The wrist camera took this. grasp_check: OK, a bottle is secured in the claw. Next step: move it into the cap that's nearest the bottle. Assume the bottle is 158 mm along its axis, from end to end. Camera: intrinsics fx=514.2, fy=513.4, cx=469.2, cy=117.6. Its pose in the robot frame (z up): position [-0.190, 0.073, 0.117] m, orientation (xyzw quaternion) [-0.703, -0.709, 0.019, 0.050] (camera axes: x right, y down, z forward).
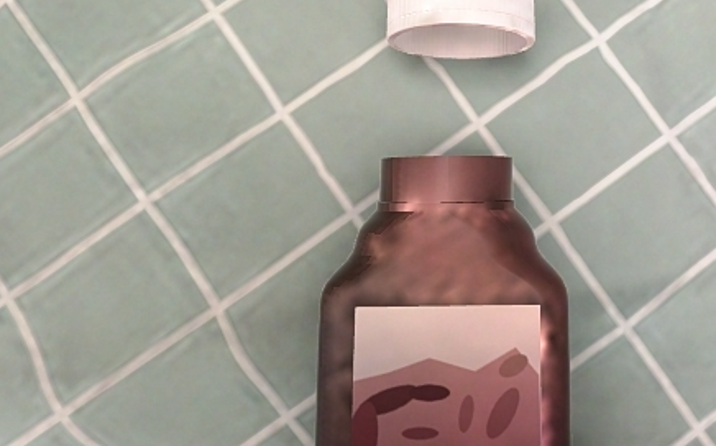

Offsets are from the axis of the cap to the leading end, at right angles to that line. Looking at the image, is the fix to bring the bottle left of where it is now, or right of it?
The fix is to bring it right.

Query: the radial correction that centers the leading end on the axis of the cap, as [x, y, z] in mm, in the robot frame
[0.0, 3.6, 2.3]

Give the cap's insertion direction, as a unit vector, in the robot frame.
[-1.00, 0.00, 0.00]

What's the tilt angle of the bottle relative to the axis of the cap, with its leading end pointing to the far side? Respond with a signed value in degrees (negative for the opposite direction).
1
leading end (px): (446, 158)
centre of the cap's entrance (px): (460, 43)
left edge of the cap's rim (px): (394, 42)
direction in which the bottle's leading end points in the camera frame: [-0.01, -0.99, 0.12]
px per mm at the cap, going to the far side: 0.9
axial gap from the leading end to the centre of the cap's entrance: 31.8 mm
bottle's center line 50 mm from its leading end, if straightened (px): (445, 345)
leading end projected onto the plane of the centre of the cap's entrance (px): (447, 45)
